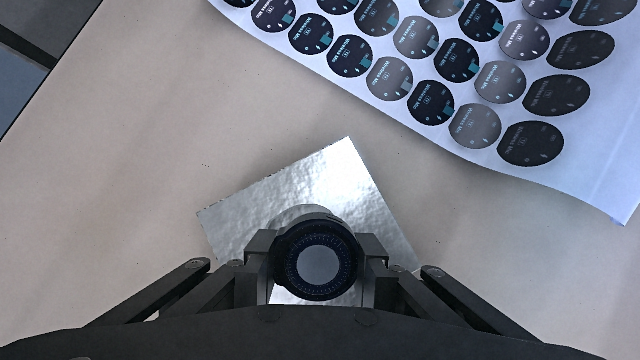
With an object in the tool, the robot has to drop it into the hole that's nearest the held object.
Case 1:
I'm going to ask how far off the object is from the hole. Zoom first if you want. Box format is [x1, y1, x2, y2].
[200, 110, 420, 330]
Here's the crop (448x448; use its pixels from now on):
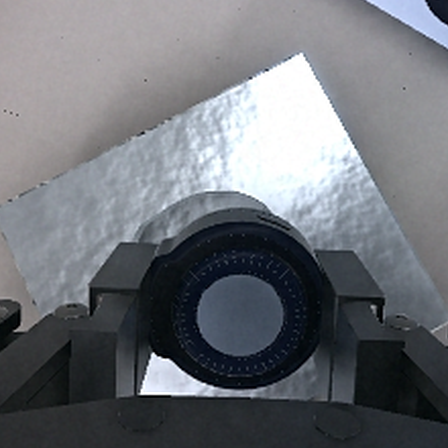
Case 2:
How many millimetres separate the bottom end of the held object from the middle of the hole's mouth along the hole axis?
Can't tell exactly when looking along the axis: roughly 0 to 10 mm. A side view would settle it.
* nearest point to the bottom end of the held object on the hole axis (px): (210, 276)
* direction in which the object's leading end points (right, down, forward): [-0.01, -0.15, 0.99]
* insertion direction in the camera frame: [0.00, 0.15, 0.99]
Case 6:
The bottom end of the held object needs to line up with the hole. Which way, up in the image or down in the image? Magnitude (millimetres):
up, 1.5 mm
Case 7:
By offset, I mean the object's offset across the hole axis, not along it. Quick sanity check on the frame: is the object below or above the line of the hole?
Below
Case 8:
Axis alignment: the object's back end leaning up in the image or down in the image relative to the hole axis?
down
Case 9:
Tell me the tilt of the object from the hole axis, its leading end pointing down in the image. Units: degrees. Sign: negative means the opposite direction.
-17
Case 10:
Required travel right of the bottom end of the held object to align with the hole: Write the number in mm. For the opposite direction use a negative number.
-4.4
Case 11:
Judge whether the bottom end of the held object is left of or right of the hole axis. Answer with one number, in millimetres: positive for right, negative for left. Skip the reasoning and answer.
4.4
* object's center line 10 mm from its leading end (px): (234, 309)
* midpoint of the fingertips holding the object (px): (234, 298)
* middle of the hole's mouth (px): (212, 272)
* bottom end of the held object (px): (234, 284)
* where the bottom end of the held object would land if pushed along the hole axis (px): (235, 281)
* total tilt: 17 degrees
